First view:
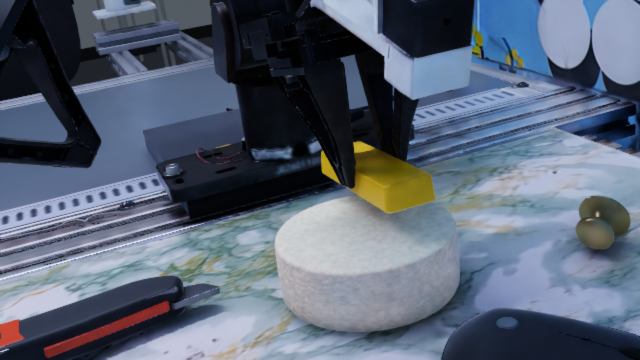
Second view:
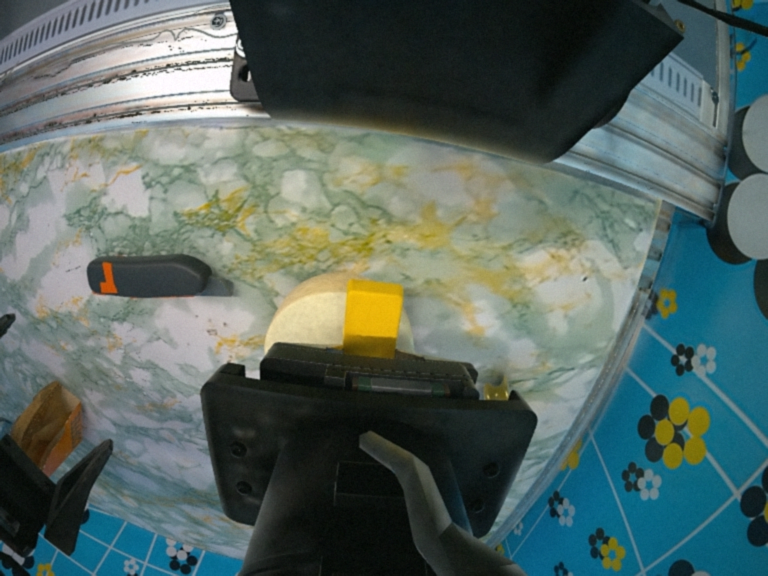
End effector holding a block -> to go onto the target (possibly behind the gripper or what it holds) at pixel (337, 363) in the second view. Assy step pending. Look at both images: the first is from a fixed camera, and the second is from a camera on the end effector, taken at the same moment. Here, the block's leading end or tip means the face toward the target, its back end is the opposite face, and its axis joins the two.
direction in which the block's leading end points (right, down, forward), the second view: [-0.03, -0.35, 0.94]
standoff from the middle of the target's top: 14.6 mm
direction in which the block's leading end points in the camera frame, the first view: [0.14, 0.94, 0.31]
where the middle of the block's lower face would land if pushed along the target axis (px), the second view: [367, 341]
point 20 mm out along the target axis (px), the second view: [334, 382]

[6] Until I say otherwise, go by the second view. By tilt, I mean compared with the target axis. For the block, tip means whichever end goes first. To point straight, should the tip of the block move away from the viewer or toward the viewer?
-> toward

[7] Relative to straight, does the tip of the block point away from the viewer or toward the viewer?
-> away

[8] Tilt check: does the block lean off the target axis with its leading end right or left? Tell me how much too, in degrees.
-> 0°
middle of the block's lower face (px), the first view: [374, 185]
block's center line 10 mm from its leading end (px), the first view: [372, 169]
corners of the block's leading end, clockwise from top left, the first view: [320, 173], [363, 161], [438, 200], [387, 215]
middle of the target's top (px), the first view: [363, 228]
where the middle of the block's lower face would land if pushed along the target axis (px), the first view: [376, 208]

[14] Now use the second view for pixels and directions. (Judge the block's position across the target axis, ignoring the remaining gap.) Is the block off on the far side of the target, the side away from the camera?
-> No
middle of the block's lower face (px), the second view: [367, 354]
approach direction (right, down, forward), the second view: [-0.02, -0.40, 0.92]

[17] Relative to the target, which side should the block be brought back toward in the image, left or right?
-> Left
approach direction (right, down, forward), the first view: [0.13, 0.92, 0.36]
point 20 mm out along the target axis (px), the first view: [360, 195]

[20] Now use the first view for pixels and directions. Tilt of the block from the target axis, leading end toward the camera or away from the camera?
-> toward

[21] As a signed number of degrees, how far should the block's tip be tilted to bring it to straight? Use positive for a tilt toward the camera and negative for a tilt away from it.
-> -3°
